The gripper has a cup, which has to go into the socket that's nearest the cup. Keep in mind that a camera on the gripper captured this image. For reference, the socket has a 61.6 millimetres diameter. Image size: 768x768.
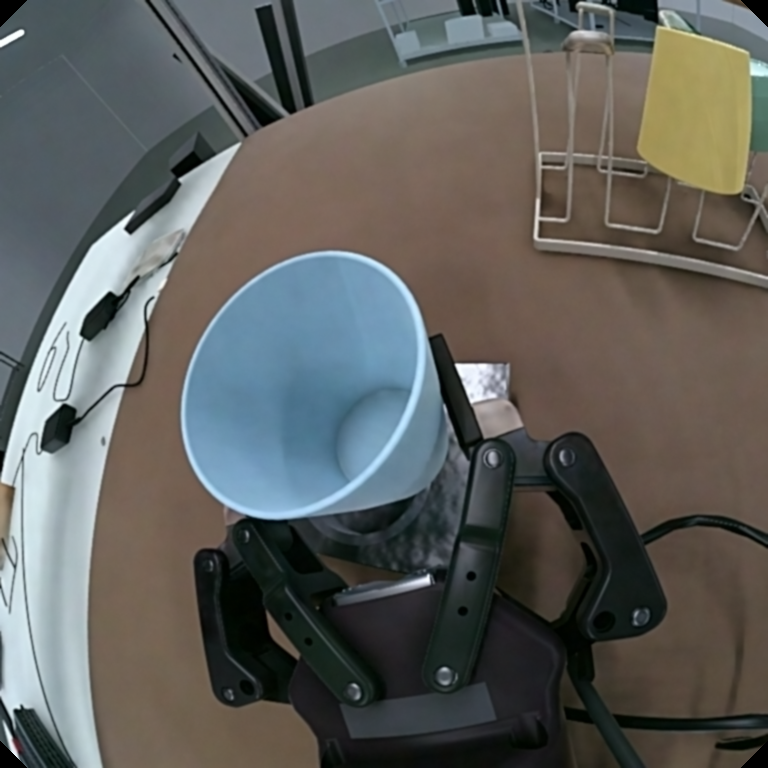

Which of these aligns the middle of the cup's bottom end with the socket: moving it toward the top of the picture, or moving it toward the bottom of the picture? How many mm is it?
down, 11 mm
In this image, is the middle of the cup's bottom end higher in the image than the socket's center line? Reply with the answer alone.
yes
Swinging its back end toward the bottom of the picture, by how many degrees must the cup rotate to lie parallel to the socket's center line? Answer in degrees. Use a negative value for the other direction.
-3
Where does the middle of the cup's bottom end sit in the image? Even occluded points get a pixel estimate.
(389, 442)
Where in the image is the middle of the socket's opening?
(359, 472)
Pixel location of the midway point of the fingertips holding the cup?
(337, 373)
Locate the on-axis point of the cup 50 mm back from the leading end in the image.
(340, 410)
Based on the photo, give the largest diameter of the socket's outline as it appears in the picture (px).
122 px
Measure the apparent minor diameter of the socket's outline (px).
112 px
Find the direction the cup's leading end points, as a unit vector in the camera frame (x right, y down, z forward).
[0.34, 0.35, 0.87]
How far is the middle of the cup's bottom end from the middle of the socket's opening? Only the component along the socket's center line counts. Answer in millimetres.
11 mm
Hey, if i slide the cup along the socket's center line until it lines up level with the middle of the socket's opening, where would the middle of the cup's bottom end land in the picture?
(397, 448)
